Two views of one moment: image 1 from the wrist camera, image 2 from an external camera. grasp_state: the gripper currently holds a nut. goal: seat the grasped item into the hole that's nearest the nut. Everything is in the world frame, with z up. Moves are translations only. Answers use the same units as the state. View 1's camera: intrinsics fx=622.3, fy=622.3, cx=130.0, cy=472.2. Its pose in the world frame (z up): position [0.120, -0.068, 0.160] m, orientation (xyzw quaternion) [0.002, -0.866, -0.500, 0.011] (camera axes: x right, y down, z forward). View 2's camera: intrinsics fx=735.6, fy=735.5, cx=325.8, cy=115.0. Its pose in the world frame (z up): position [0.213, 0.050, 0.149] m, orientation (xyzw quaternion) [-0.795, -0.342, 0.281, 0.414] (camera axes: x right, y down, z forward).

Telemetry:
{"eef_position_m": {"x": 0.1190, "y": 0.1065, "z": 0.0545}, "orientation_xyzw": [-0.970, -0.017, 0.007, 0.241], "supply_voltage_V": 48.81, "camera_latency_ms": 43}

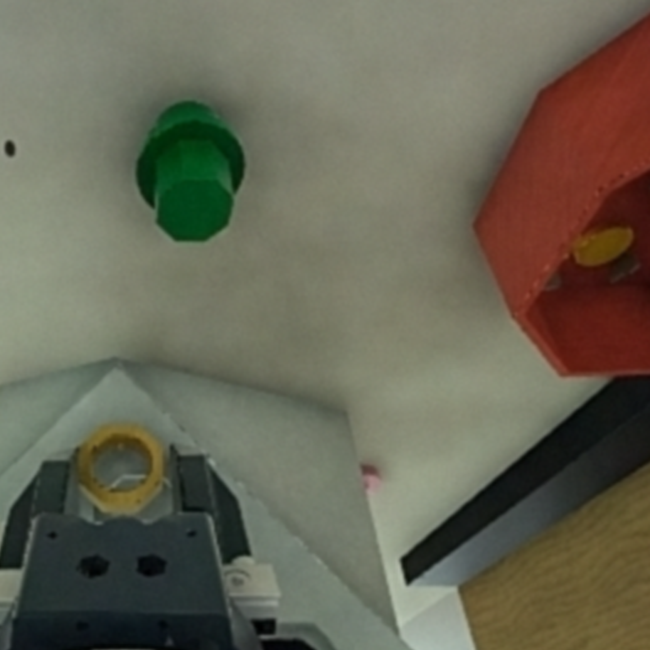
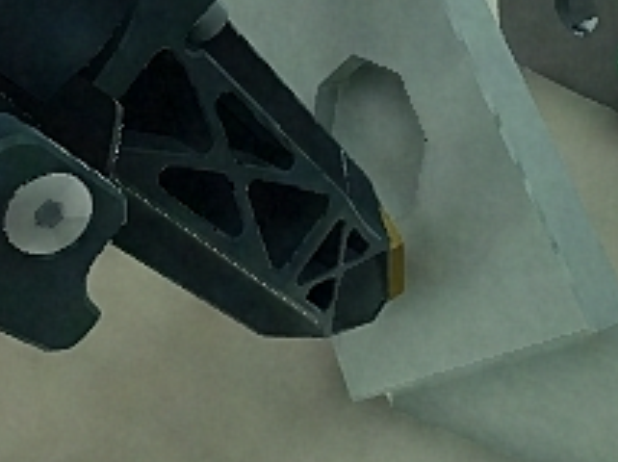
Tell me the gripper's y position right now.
0.1065
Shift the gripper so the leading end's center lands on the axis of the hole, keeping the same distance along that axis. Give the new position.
{"x": 0.1119, "y": 0.1123, "z": 0.0696}
